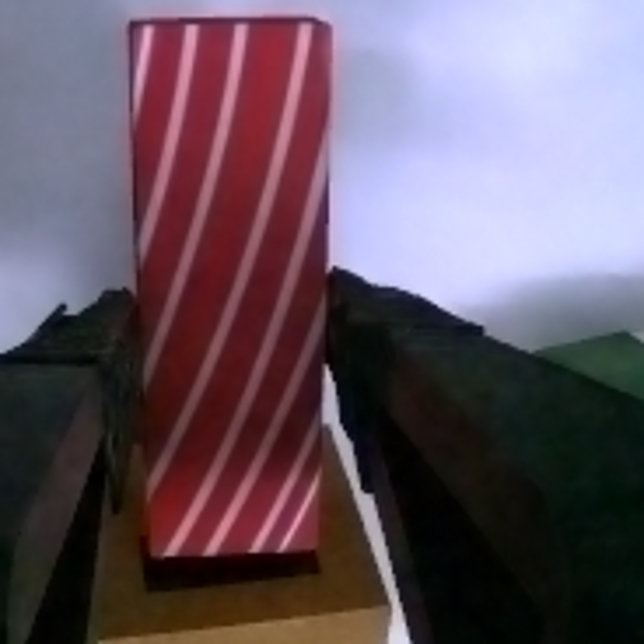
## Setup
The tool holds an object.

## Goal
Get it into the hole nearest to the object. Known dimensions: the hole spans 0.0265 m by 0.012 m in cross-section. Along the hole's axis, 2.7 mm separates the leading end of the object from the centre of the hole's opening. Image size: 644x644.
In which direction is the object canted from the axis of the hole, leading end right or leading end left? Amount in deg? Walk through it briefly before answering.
Leading end at (229, 538)
50 mm back along its center line: (230, 215)
If it were straight, that would be at (230, 252)
The difference has a component of 0.0 px left
At about 7.91 px/mm, that's 0.0 / 7.91 = 0.0 mm
Its rear end leans asin(0.0 / 50) = 0° that way
Answer: 0 degrees

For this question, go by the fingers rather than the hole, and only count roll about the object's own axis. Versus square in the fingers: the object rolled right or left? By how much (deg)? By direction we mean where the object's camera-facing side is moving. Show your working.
Across its leading end, its midline runs from (147, 544) to (310, 532)
Square in the fingers, that would run from (147, 540) to (311, 535)
So it's rolled about 4° right
Answer: 4 degrees right

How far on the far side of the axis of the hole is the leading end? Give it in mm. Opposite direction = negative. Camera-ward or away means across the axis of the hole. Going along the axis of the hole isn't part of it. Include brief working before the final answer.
Leading end at (229, 538), hole at (228, 554)
Gap along the axis ≈ 2.7 mm
Pushed straight in, it lands at (229, 550)
Its miss has a component of 4.1 px to the far side
Scale that way ≈ 4.81 px/mm
Offset = 4.1 / 4.81 = 0.9 mm
Answer: 0.9

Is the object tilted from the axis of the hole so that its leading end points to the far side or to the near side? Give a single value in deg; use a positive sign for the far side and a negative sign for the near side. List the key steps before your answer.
Leading end at (229, 538)
50 mm back along its center line: (230, 215)
If it were straight, that would be at (230, 252)
The difference has a component of 47.2 px to the far side
At about 3.97 px/mm, that's 47.2 / 3.97 = 11.9 mm
Its rear end leans asin(11.9 / 50) = 14° that way, so its leading end points to the near side
Answer: -14

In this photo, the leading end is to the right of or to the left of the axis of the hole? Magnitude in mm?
0.2 mm right

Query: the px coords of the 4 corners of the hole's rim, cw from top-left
(138, 535), (305, 517), (322, 573), (145, 593)

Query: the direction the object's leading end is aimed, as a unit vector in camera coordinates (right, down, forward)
[0.01, 0.90, 0.43]

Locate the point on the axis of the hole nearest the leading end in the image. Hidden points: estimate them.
(228, 542)

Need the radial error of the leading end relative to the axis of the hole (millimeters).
0.9
